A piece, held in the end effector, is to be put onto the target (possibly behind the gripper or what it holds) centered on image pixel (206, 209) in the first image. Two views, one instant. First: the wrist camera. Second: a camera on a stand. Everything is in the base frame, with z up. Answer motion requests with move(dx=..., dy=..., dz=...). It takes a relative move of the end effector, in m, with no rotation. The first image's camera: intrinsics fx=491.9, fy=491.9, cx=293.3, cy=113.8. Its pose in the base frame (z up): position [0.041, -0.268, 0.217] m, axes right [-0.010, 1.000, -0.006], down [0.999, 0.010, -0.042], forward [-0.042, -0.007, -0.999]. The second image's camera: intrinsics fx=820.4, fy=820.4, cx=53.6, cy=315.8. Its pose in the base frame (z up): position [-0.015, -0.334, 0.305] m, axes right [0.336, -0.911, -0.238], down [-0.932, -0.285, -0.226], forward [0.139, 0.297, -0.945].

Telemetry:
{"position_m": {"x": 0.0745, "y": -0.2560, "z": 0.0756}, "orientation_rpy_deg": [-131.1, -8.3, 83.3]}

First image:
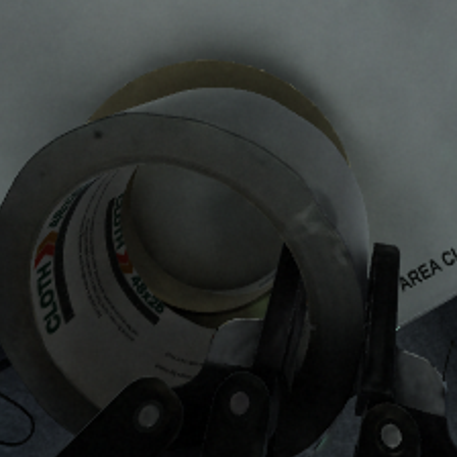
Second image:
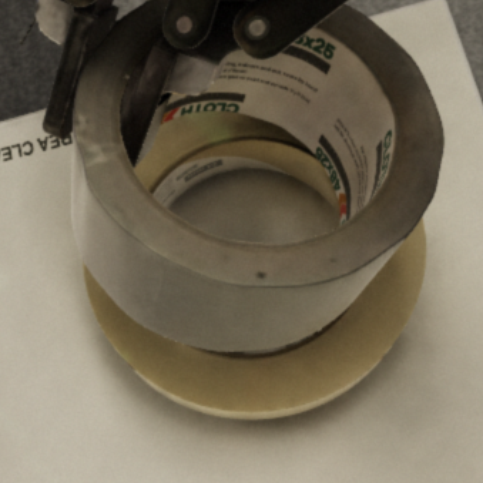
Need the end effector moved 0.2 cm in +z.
move(dx=0.0000, dy=0.0000, dz=0.0020)
